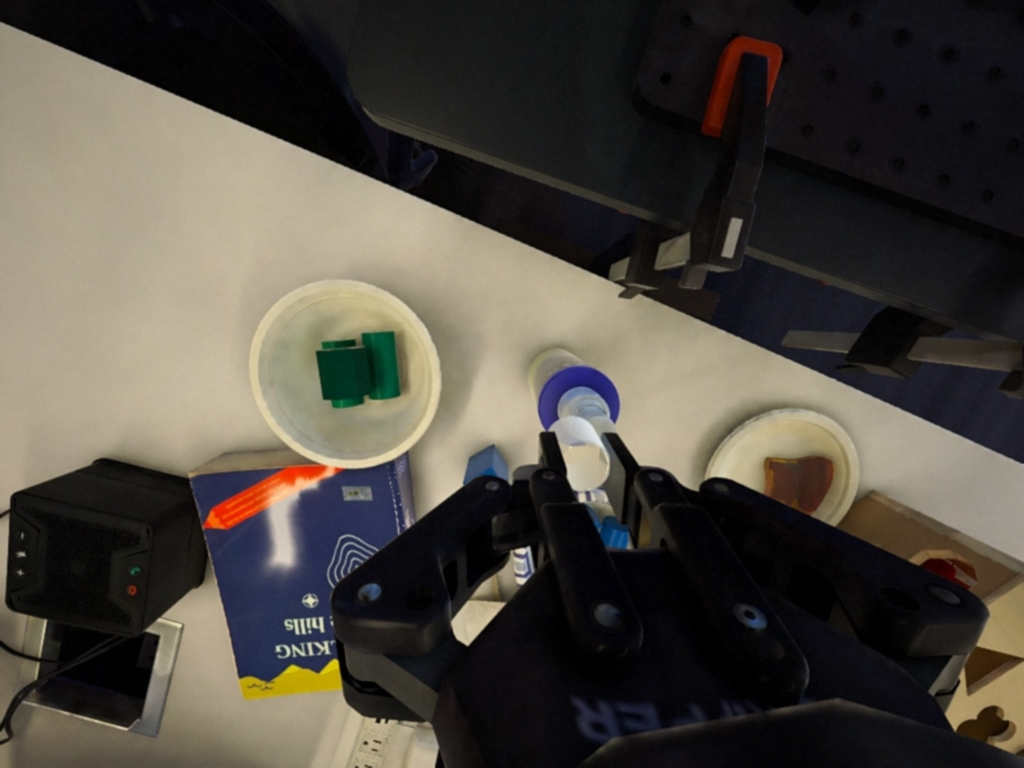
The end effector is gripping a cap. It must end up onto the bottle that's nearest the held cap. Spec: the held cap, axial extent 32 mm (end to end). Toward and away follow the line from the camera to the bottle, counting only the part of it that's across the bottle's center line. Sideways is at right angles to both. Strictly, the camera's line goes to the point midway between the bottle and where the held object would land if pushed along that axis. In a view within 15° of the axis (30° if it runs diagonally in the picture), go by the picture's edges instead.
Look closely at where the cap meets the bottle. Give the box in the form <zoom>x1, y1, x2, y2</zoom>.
<zoom>480, 360, 630, 510</zoom>
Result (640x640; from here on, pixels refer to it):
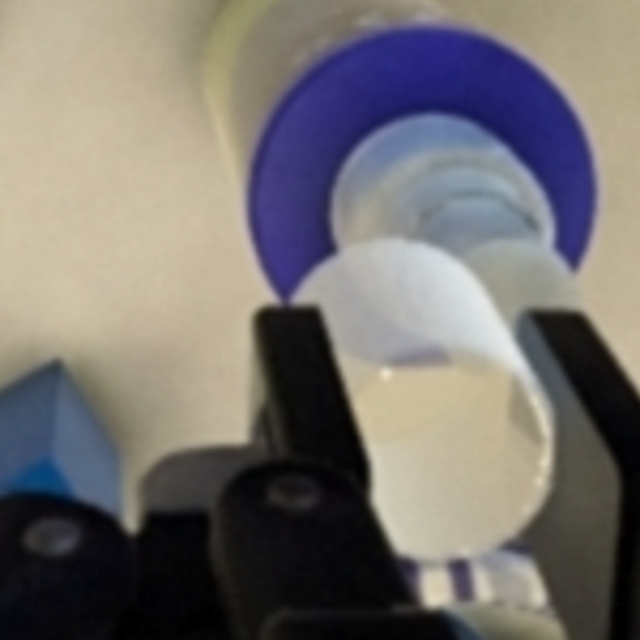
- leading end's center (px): (388, 345)
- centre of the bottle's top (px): (508, 311)
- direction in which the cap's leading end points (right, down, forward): [-0.02, -0.18, 0.98]
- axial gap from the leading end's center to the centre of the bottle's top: 4.7 mm
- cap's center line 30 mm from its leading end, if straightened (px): (439, 450)

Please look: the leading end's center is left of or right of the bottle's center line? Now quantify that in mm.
left, 13.5 mm

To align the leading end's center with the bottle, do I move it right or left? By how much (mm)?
right, 13.5 mm
